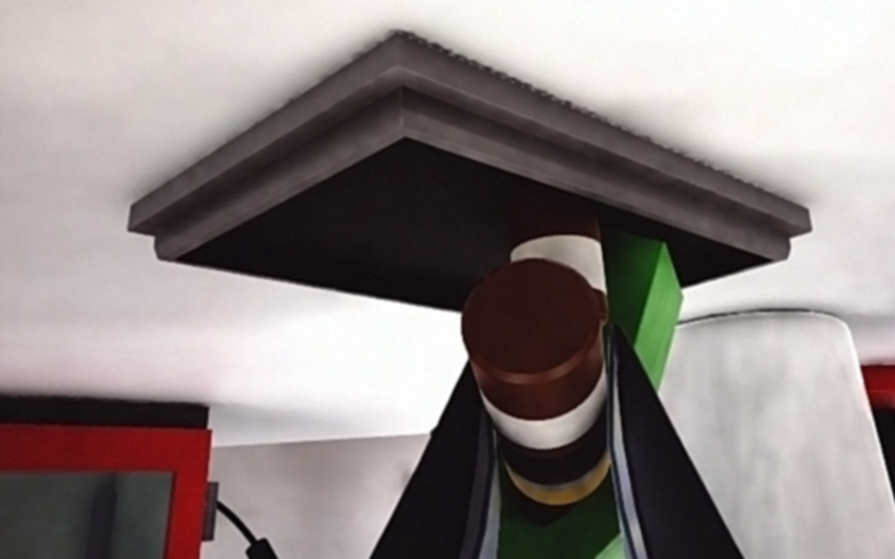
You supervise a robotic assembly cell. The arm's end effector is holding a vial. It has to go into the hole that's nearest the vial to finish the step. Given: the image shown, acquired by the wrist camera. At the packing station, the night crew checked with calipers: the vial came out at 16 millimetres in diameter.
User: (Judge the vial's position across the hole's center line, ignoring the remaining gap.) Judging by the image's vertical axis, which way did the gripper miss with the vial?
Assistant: Up
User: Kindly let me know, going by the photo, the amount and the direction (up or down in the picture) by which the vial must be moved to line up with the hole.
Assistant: Down, 1 mm
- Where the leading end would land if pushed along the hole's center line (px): [586, 463]
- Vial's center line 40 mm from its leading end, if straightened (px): [483, 417]
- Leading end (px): [558, 450]
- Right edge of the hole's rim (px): [585, 467]
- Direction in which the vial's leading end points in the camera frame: [0.06, 0.62, 0.78]
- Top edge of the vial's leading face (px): [560, 399]
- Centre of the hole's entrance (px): [532, 468]
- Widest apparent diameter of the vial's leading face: 108 px
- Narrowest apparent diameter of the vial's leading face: 104 px
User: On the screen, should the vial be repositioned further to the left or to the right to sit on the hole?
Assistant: It should be repositioned further to the left.
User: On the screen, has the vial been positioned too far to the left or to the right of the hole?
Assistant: It has been positioned too far to the right.
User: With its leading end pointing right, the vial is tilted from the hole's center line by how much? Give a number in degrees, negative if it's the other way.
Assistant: -7
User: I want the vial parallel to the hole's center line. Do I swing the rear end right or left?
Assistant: Left
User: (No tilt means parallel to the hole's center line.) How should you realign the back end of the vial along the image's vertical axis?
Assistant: Tilt it down
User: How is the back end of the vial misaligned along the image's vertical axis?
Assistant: Tilted up
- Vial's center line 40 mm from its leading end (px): [531, 325]
